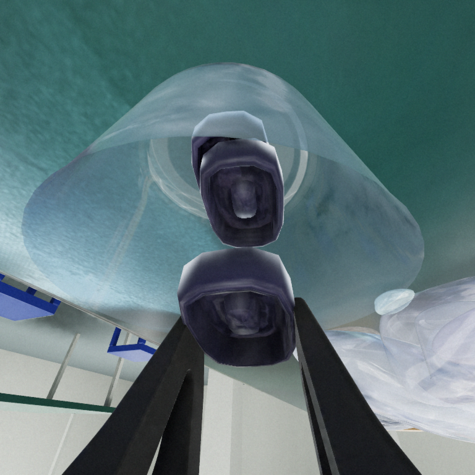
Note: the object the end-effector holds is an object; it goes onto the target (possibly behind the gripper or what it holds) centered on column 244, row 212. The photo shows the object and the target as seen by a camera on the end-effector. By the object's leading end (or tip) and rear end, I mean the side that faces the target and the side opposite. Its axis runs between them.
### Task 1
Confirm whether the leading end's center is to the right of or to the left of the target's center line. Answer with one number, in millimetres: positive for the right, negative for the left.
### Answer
0.1

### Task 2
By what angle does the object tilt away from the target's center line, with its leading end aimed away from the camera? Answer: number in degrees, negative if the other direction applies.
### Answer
9.0

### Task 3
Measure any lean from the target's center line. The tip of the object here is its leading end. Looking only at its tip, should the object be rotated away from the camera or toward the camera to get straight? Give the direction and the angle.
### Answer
Toward the camera, 9.0°

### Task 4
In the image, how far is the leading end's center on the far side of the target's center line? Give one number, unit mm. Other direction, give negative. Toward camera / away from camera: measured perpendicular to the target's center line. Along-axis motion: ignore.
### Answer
6.8

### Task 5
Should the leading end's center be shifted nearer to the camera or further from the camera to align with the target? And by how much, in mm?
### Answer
6.8 mm nearer

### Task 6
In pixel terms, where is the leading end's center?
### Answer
[243, 297]

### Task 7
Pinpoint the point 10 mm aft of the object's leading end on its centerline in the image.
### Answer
[242, 326]

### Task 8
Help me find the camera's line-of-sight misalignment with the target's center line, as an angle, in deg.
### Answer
44.4

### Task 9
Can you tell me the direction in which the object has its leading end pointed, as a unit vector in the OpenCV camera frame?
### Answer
[0.02, -0.66, 0.75]

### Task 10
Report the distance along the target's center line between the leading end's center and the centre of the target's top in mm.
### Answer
33.6 mm

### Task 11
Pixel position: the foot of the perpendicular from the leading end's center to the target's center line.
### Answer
[242, 288]

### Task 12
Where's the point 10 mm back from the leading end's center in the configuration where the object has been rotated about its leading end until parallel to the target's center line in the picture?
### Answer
[242, 328]

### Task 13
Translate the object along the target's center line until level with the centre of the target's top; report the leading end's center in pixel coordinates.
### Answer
[244, 223]
